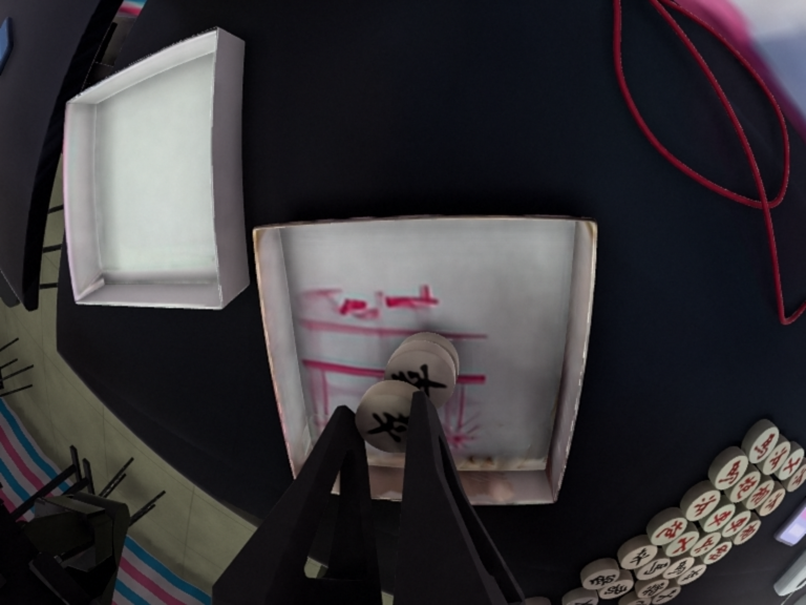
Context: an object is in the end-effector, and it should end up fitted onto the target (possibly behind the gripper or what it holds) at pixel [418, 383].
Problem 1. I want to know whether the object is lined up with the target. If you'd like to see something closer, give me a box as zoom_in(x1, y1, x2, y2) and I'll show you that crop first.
zoom_in(300, 310, 510, 520)
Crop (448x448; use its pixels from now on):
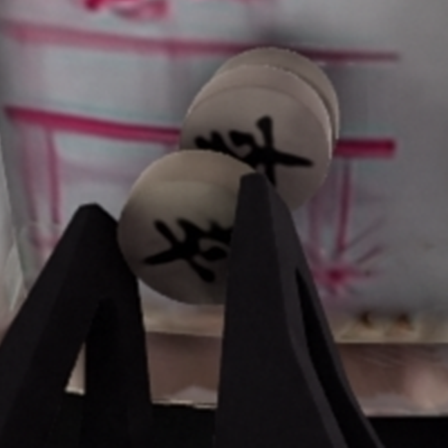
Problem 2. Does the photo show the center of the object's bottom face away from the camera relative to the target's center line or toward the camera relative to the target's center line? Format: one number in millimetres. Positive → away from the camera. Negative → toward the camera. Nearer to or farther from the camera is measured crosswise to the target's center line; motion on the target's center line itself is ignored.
11.7
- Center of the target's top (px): (252, 156)
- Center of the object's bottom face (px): (205, 212)
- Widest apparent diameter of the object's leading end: 151 px
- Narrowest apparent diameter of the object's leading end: 121 px
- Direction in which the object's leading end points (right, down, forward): [0.17, -0.30, 0.94]
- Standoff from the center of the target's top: 3.3 mm
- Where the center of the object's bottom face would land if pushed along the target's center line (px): (208, 203)
